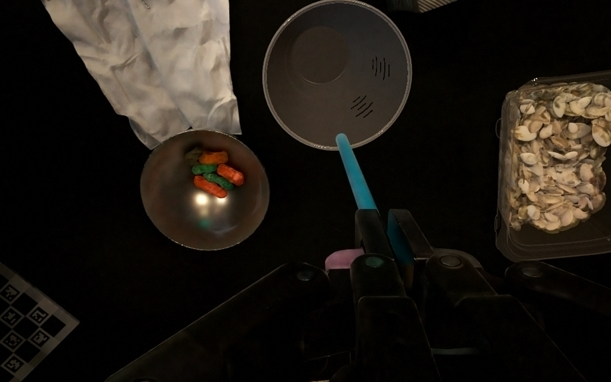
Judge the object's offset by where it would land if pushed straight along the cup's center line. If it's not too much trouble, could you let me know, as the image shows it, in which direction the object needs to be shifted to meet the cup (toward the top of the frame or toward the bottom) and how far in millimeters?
Toward the top of the frame, 32.7 mm
